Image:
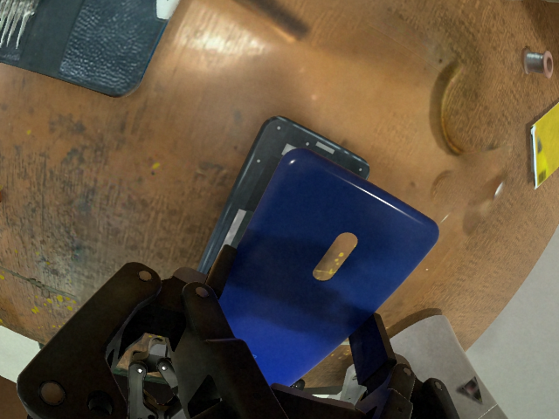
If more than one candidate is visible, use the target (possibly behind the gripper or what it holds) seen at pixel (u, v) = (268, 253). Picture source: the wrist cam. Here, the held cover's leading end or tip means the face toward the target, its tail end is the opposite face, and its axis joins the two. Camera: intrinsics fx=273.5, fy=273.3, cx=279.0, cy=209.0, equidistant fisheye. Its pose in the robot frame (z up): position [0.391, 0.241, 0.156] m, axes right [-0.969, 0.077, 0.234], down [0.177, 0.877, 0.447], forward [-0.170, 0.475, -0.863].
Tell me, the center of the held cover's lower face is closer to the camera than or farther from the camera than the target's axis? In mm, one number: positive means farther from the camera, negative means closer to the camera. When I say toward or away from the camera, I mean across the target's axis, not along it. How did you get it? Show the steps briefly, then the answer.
Leading end at x=285, y=315, target at x=268, y=253
Gap along the axis ≈ 53.8 mm
Pushed straight on, it lands at x=266, y=257
Its miss has a component of 3.7 px farther from the camera
Scale that way ≈ 1.14 px/mm
Offset = 3.7 / 1.14 = 3.2 mm
Answer: 3.2
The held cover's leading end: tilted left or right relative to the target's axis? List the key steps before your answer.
Leading end at x=285, y=315
10 mm back along its center line: x=283, y=329
If it were straight, that would be at x=290, y=329
The difference has a component of 6.4 px left
At about 1.94 px/mm, that's 6.4 / 1.94 = 3.3 mm
Its tail end leans asin(3.3 / 10) = 19° that way, so its leading end points right
Answer: Right
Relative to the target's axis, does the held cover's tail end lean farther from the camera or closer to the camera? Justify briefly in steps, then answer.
Leading end at x=285, y=315
10 mm back along its center line: x=283, y=329
If it were straight, that would be at x=290, y=329
The difference has a component of 1.2 px closer to the camera
At about 1.1 px/mm, that's 1.2 / 1.1 = 1.1 mm
Its tail end leans asin(1.1 / 10) = 6° that way, so its leading end points farther from the camera
Answer: Closer
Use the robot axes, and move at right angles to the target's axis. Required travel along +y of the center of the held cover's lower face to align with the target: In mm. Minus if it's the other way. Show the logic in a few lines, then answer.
Move right ≈ 2.5 mm, along [-0.99, -0.15, 0.00]
Move farther from the camera ≈ -3.2 mm, along [-0.15, 0.99, 0.00]
y: 2.5 × -0.15 + -3.2 × 0.99 = -3.5 mm
Answer: -3.5
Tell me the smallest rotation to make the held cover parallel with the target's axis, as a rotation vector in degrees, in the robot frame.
[-3, -20, 0]
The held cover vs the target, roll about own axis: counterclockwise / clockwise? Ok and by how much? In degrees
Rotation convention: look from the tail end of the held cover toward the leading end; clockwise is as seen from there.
1° counterclockwise
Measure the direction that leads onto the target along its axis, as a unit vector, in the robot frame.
[0.00, 0.00, -1.00]
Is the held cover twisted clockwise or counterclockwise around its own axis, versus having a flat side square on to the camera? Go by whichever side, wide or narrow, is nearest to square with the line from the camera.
Clockwise
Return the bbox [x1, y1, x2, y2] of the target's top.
[178, 109, 376, 336]
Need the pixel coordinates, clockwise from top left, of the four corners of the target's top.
x=271, y=109, x=376, y=166, x=267, y=336, x=178, y=320
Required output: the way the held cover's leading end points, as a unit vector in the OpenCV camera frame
[0.12, -0.43, 0.89]
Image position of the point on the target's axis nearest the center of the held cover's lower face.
x=288, y=310
